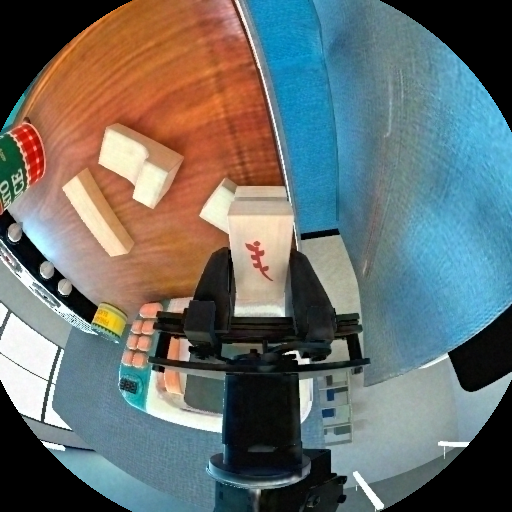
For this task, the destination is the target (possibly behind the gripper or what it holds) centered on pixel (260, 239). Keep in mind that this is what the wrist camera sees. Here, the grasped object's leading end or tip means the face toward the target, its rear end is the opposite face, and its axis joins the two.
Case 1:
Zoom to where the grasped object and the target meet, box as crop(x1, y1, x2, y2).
crop(130, 120, 320, 310)
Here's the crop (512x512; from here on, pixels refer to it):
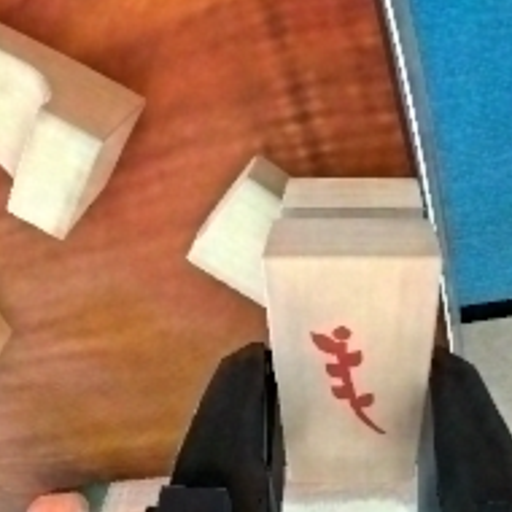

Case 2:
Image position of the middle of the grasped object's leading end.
[352, 345]

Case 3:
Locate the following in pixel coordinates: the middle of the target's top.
[352, 321]

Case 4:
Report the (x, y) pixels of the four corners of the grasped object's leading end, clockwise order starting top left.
[271, 218], [433, 218], [409, 437], [293, 436]

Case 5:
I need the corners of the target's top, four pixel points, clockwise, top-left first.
[278, 208], [426, 209], [406, 405], [299, 404]

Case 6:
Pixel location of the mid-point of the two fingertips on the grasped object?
[351, 382]

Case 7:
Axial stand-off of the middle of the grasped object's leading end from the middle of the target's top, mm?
12.1 mm

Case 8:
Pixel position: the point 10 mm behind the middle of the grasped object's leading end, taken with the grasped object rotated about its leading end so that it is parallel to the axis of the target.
[350, 380]

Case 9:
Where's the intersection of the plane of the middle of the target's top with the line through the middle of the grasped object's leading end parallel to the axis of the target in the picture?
[353, 309]

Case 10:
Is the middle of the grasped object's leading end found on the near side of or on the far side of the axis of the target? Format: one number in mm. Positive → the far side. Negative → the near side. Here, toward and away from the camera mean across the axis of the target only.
-3.9

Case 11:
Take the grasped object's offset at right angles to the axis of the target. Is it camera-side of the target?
Yes.

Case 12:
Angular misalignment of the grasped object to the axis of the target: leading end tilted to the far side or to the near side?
far side

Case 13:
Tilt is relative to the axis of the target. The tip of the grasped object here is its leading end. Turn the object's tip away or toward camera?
toward
